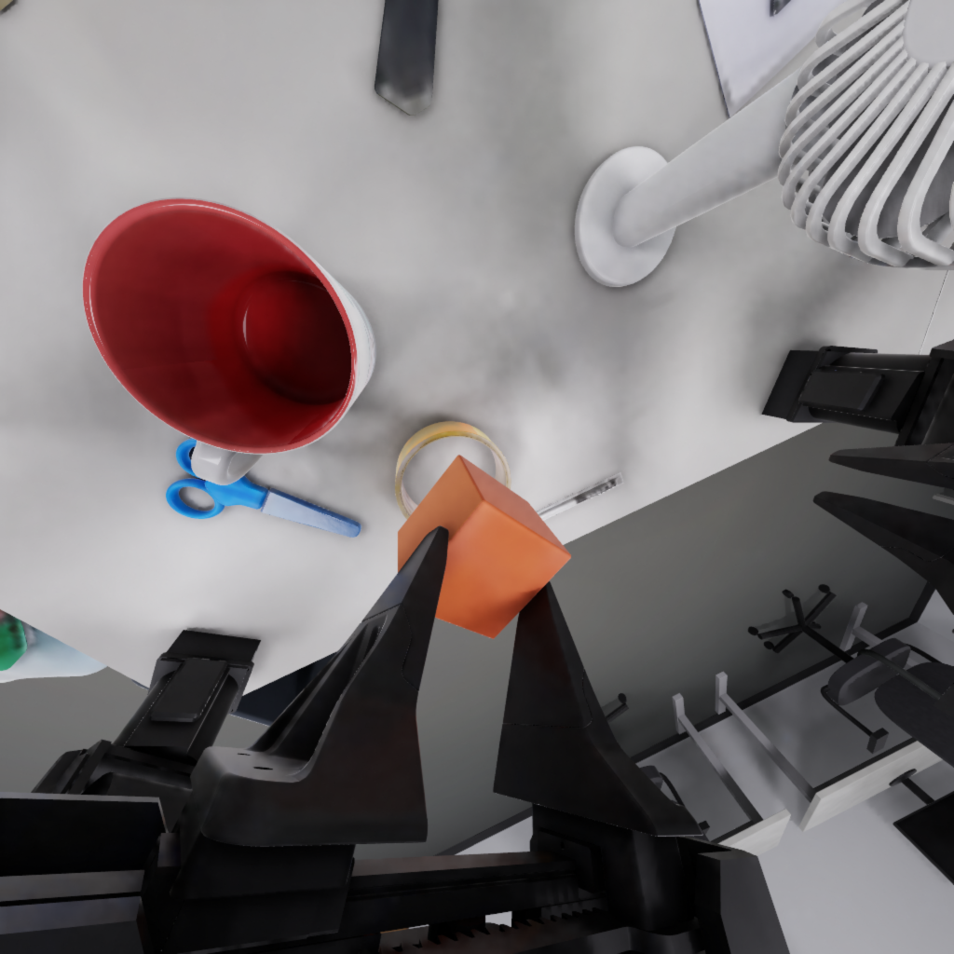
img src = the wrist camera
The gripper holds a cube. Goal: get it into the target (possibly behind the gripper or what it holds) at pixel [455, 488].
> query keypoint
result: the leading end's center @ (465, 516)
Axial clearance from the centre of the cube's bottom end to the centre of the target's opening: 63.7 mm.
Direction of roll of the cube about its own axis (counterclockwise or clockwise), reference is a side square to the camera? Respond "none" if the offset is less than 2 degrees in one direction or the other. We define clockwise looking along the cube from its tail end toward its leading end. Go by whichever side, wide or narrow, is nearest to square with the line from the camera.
counterclockwise
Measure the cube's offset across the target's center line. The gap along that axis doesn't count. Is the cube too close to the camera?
Yes.
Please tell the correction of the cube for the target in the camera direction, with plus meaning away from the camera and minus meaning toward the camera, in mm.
+16.1 mm
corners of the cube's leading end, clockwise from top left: (458, 453), (528, 501), (470, 568), (396, 532)
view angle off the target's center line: 28 degrees
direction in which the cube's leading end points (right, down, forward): [-0.24, -0.40, 0.88]
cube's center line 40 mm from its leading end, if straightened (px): (482, 566)
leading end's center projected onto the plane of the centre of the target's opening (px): (449, 470)
